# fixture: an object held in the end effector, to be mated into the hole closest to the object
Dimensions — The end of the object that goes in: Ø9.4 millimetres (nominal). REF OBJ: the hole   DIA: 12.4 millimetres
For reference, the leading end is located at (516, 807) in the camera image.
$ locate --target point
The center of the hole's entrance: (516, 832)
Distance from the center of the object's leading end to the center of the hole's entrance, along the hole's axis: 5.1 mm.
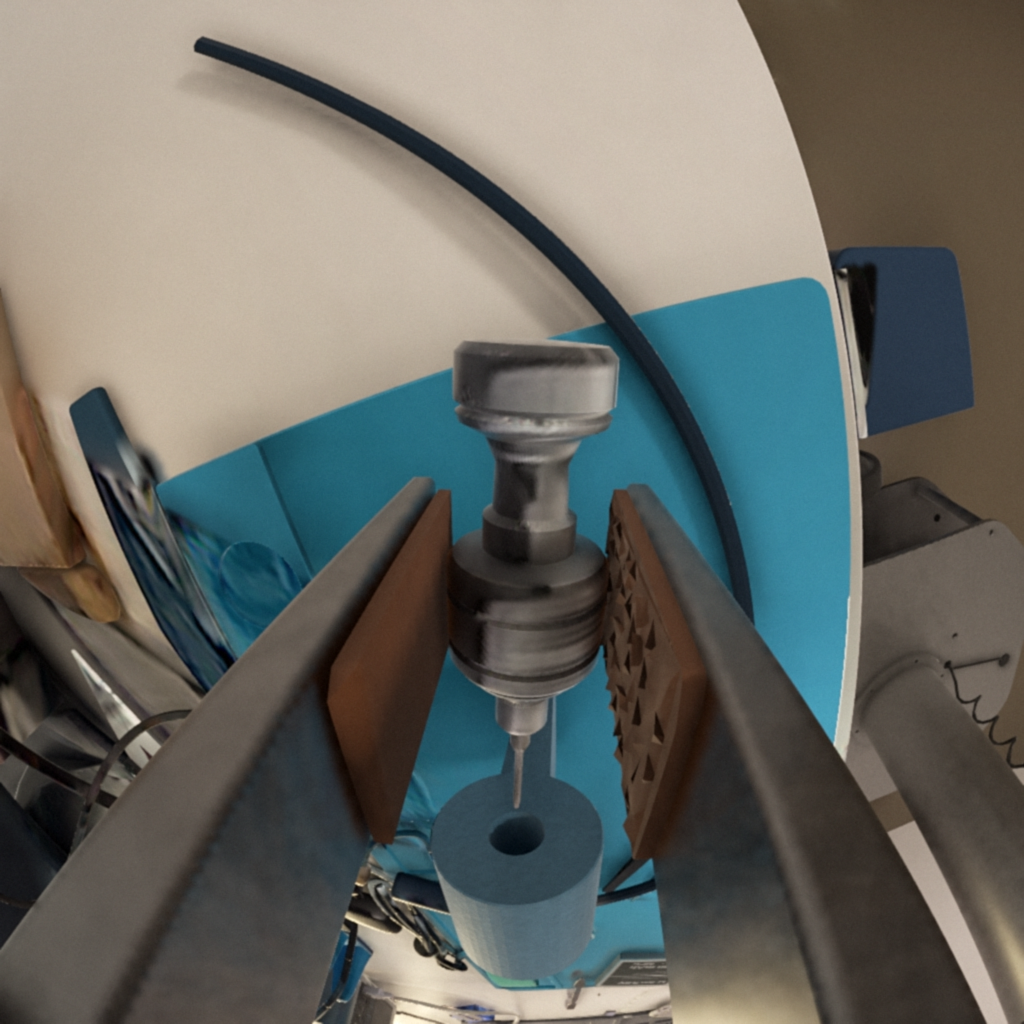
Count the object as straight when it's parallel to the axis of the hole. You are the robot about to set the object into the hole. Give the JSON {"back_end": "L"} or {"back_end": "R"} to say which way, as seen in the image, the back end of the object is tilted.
{"back_end": "R"}
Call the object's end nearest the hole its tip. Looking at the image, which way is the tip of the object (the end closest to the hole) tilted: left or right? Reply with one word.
left
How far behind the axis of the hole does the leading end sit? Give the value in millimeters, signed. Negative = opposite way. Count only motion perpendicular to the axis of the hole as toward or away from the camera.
+3.4
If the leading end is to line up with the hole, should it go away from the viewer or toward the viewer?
toward
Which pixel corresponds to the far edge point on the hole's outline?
(514, 811)
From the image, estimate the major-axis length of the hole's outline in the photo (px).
57 px
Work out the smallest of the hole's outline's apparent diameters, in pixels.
44 px
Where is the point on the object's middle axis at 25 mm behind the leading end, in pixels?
(520, 726)
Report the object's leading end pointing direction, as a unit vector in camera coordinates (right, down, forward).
[-0.03, 0.94, 0.35]
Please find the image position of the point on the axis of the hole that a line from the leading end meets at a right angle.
(515, 819)
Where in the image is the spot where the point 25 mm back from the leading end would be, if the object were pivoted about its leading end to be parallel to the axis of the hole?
(509, 726)
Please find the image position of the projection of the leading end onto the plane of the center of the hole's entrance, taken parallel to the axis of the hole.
(517, 820)
